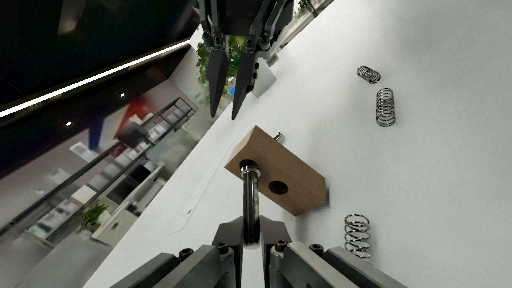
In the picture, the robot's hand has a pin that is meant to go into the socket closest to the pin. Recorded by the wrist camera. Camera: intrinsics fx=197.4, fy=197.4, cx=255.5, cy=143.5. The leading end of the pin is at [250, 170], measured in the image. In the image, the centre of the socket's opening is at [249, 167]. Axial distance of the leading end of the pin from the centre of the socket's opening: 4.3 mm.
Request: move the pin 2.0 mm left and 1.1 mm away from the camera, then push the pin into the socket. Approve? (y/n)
No. Tilt the pin's tail end 18° left and 7° towards the camera, pivoting on its leading end. Then make that move, and guide it straight in.
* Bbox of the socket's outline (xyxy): [239, 159, 259, 174]
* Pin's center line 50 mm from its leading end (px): [251, 233]
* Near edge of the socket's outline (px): [251, 160]
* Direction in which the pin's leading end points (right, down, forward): [-0.03, -0.75, 0.66]
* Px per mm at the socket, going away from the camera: 0.8
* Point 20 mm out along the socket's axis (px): [242, 184]
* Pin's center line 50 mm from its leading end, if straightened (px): [229, 225]
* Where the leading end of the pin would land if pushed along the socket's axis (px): [251, 167]
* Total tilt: 20°
